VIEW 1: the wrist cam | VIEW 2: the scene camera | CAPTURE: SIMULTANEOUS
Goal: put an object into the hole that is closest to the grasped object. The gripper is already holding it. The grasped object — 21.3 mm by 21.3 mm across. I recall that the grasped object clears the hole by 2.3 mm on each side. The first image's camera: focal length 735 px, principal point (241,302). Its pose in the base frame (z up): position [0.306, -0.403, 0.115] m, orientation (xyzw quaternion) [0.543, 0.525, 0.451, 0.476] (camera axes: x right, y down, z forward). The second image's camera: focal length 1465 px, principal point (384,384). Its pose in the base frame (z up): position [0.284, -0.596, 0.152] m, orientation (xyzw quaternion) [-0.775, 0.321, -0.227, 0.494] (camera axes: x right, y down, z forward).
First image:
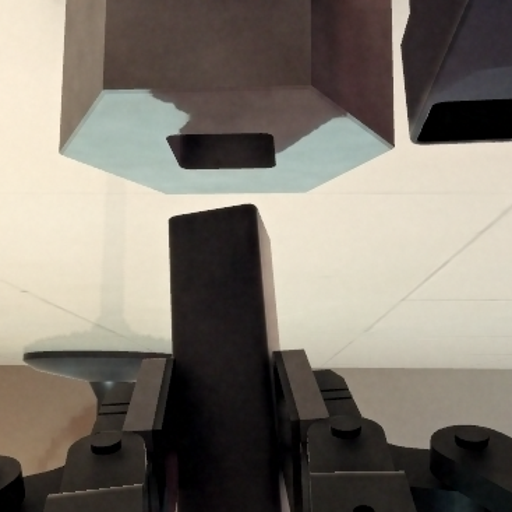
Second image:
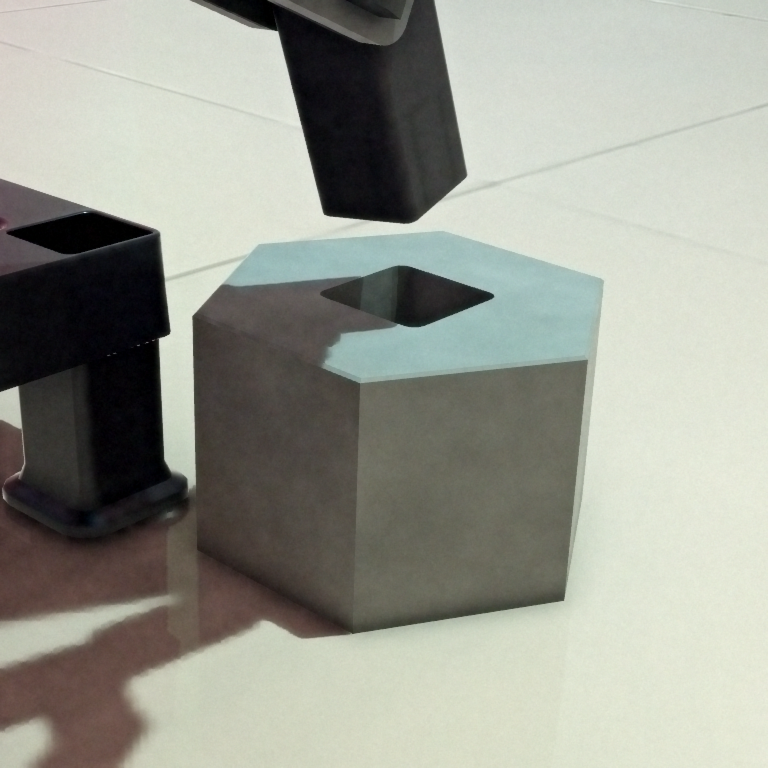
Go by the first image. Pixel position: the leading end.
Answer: (220,230)

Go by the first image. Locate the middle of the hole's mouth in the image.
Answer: (223,152)

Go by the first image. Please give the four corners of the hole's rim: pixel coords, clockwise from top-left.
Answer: (164,134), (273,132), (276,168), (181,169)

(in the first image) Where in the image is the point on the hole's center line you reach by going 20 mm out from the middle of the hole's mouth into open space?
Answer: (222,229)

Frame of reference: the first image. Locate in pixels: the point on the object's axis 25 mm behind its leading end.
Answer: (226,326)

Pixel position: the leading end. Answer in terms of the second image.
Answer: (395,195)

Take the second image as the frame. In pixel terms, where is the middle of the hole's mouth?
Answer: (407,294)

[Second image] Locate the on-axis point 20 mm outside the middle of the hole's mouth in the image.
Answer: (411,196)

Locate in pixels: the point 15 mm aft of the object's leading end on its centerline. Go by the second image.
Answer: (379,121)

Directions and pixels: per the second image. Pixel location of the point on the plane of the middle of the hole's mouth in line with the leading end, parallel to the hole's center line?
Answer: (391,300)

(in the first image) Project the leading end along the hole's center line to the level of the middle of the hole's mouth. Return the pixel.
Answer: (222,146)

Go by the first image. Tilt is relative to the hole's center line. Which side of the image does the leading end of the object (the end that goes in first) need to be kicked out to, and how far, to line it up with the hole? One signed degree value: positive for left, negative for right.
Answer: -3.8°

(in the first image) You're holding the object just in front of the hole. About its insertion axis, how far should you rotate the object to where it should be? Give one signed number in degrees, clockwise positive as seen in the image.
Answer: +7.7°

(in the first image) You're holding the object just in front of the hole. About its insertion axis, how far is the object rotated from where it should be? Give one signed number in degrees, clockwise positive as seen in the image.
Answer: -7.7°

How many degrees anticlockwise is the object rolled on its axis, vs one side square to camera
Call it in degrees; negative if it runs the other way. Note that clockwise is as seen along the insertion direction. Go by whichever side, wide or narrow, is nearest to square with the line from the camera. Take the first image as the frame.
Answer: 12.3

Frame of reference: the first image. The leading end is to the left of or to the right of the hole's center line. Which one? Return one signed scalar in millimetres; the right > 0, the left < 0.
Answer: -0.4

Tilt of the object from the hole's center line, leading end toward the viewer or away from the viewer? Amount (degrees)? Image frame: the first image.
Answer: 14.9° away

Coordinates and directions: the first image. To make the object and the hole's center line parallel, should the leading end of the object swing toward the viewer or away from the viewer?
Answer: toward

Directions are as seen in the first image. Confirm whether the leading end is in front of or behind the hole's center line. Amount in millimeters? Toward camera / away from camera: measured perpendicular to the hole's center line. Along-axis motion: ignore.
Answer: 4.6 mm in front

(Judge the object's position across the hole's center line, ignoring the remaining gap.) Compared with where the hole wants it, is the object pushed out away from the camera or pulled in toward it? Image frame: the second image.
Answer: Pulled in
